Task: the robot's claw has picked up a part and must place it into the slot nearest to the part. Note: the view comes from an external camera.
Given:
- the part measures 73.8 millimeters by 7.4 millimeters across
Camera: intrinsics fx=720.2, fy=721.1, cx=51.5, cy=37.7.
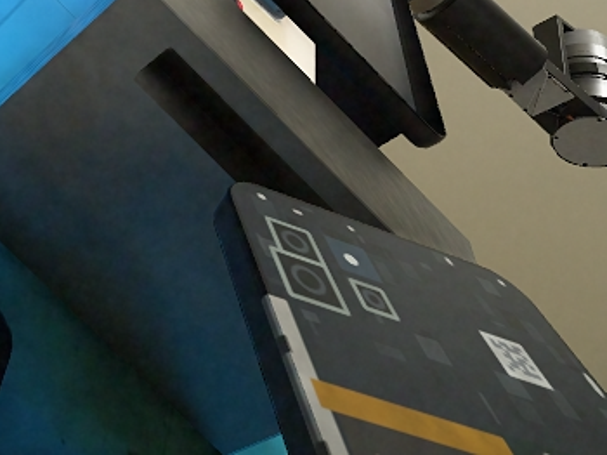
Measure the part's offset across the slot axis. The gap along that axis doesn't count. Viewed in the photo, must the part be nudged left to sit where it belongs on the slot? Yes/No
Yes

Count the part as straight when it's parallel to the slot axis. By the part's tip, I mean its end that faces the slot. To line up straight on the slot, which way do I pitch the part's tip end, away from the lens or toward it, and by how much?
Away from the lens, 4.5°

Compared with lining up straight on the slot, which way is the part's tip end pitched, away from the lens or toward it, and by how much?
Toward the lens, 4.5°

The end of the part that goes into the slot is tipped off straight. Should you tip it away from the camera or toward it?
away

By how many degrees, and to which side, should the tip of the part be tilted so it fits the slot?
17.6° to the right

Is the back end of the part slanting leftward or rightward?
It slants rightward.

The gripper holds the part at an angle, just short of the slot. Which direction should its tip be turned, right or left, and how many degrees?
Right, 17.6 degrees

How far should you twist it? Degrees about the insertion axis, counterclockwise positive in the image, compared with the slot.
-18.5

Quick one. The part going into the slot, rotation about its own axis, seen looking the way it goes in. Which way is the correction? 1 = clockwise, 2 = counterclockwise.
1
